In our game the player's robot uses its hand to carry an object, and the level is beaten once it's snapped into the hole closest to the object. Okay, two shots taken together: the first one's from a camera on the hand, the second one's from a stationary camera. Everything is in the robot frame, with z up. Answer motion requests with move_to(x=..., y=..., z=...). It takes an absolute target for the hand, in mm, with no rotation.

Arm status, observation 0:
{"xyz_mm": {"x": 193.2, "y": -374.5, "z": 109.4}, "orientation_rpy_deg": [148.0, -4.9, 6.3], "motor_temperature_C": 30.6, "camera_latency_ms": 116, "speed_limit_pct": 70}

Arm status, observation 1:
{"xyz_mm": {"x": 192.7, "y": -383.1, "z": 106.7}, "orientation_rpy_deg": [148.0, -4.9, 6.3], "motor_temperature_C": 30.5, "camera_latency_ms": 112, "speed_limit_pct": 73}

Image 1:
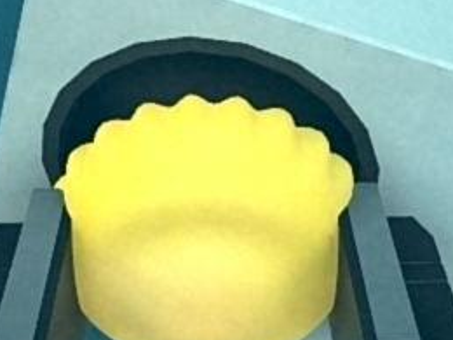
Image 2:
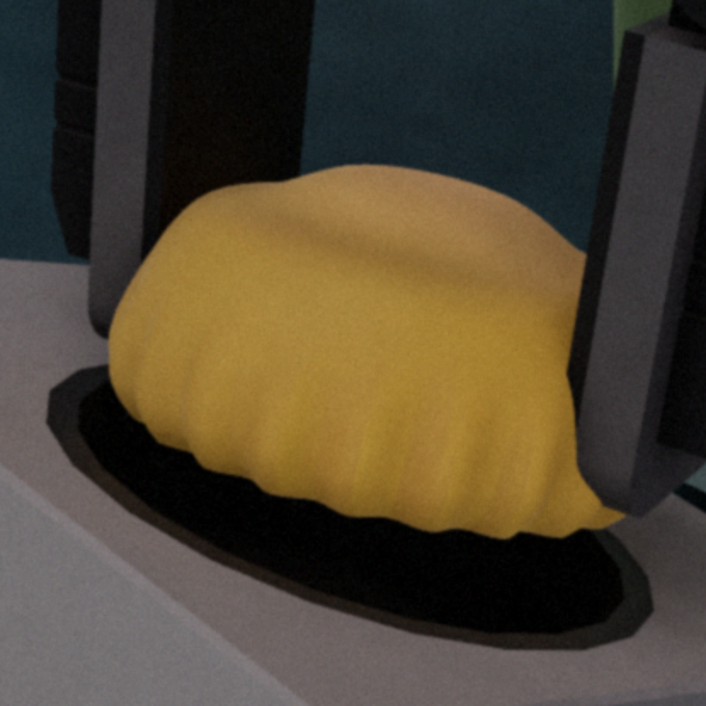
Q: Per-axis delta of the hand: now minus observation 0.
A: {"x": -0.5, "y": -8.6, "z": -2.7}
